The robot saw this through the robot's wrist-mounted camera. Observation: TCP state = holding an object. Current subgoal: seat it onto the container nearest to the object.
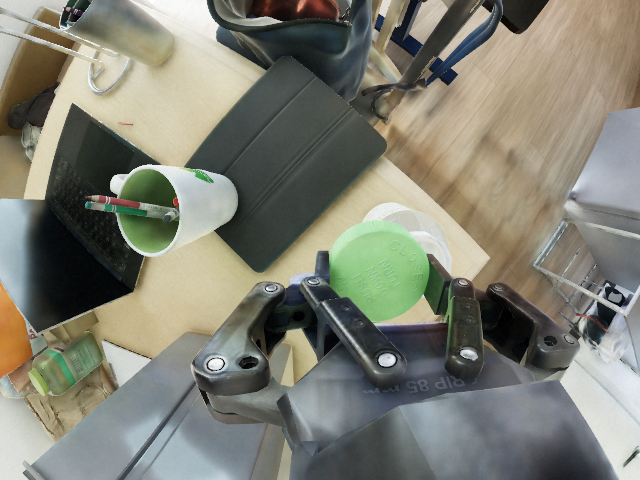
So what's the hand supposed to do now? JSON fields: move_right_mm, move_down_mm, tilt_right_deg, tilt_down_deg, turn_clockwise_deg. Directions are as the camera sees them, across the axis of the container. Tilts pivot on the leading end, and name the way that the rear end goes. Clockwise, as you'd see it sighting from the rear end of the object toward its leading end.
{"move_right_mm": 41.0, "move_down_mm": 12.7, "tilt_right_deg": -3, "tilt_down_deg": -9, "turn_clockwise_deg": 0}
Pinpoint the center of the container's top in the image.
[420, 267]
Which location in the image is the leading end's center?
[374, 265]
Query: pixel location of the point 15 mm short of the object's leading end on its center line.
[378, 277]
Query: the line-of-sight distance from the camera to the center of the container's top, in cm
21.9 cm
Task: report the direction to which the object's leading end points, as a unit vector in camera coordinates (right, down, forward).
[0.03, -0.35, 0.93]
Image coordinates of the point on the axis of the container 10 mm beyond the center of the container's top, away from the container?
[424, 271]
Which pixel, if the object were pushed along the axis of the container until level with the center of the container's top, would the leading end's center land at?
[369, 251]
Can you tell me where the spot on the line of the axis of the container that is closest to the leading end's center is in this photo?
[435, 285]
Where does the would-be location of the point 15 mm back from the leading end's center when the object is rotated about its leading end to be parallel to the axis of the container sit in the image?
[377, 273]
